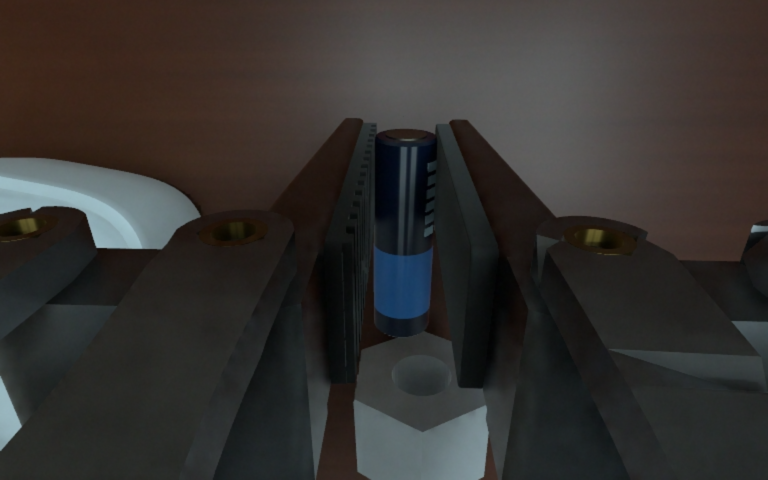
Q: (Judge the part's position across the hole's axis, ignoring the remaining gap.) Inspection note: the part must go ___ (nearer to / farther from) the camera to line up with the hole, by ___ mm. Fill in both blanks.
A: Nearer to, 5.9 mm

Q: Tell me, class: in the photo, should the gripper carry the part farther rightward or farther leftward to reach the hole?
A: It should carry it farther rightward.

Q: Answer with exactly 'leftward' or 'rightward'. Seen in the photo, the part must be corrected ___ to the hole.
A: rightward

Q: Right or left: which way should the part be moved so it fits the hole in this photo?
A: right
